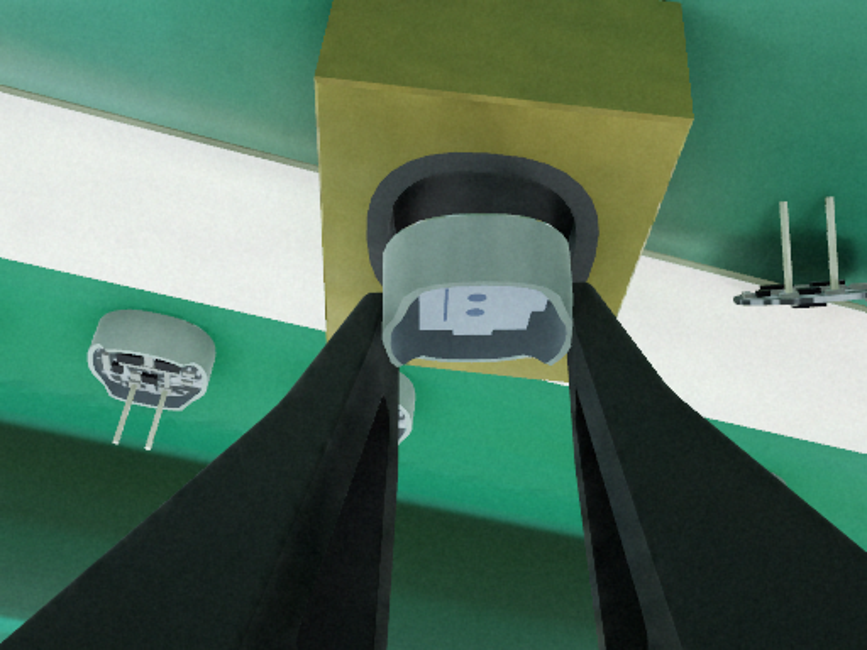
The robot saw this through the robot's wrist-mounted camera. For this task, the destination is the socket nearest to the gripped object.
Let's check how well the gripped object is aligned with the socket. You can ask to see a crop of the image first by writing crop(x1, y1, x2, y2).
crop(340, 0, 770, 430)
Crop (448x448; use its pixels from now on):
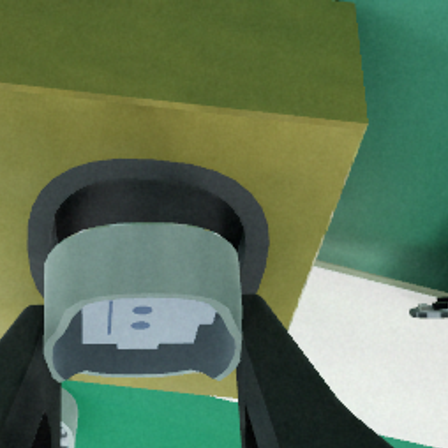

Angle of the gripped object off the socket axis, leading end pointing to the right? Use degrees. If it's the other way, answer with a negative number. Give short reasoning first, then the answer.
Leading end at (140, 273)
10 mm back along its center line: (142, 343)
If it were straight, that would be at (135, 334)
The difference has a component of 8.1 px to the right
At about 7.88 px/mm, that's 8.1 / 7.88 = 1.0 mm
Its rear end leans asin(1.0 / 10) = 6° that way, so its leading end points to the left
So: -6

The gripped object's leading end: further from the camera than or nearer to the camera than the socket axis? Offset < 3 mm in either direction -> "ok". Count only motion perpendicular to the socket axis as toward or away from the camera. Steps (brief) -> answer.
Leading end at (140, 273), socket at (145, 258)
Gap along the axis ≈ 12.4 mm
Pushed straight in, it lands at (145, 205)
Its miss has a component of 53.0 px nearer to the camera
Scale that way ≈ 4.7 px/mm
Offset = 53.0 / 4.7 = 11.3 mm
So: nearer

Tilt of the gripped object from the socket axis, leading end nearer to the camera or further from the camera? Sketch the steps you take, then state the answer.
If it were straight, the gripped object would be seen about 50° from end-on
It's seen about 64° from end-on
Its rear end leans 64 - 50 = 14° further from the camera, so its leading end points nearer to the camera
So: nearer

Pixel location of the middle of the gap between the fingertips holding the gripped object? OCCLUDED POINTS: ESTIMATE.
(144, 334)

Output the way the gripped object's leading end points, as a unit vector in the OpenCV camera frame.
[-0.01, -0.93, 0.37]

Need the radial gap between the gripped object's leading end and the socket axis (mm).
11.3 mm
